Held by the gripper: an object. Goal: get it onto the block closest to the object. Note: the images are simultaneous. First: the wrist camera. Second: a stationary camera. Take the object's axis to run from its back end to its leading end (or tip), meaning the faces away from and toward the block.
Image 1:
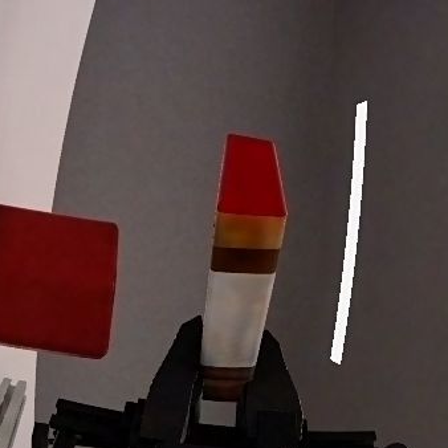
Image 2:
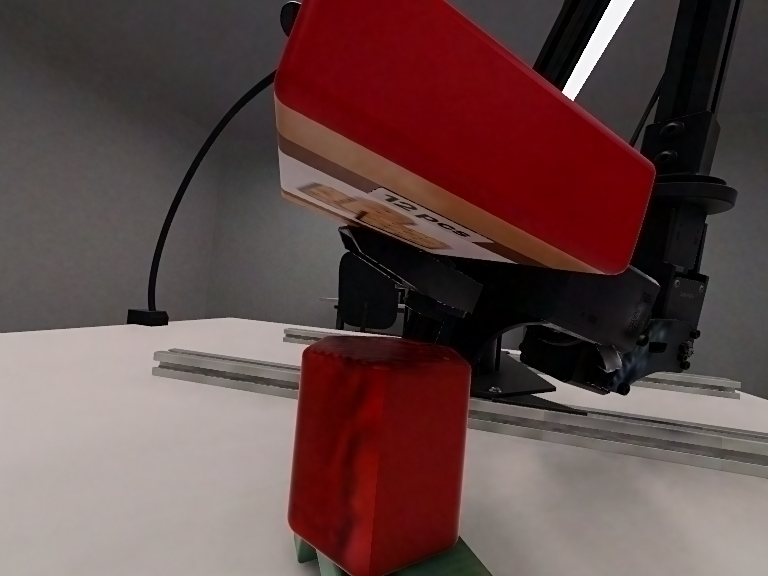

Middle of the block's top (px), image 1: [110, 292]
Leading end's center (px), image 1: [209, 269]
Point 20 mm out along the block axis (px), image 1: [174, 299]
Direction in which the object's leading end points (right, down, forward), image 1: [-0.99, -0.11, 0.00]
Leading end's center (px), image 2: [385, 223]
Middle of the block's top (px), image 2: [386, 346]
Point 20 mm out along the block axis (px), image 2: [392, 270]
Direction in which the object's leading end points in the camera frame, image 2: [-0.35, 0.93, 0.05]
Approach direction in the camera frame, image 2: [-0.09, 1.00, -0.03]
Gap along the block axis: 30 mm
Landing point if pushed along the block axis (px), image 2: [374, 353]
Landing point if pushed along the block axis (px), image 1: [114, 258]

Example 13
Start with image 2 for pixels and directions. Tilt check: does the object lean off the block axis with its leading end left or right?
Left

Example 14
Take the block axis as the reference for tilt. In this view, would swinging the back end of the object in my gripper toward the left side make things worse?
No

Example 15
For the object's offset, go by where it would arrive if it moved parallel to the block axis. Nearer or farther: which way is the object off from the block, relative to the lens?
Nearer

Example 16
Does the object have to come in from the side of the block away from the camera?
No

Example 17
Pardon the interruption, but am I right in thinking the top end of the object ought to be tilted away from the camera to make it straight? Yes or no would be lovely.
Yes

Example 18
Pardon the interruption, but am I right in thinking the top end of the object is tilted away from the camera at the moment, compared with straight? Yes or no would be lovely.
No

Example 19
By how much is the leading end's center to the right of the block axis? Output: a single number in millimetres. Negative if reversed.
-3

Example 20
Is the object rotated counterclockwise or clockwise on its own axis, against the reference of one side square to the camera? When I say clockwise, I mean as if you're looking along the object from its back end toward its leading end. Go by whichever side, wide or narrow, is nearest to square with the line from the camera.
Counterclockwise

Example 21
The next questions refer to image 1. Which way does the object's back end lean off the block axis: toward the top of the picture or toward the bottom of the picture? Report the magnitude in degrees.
Down, 1°
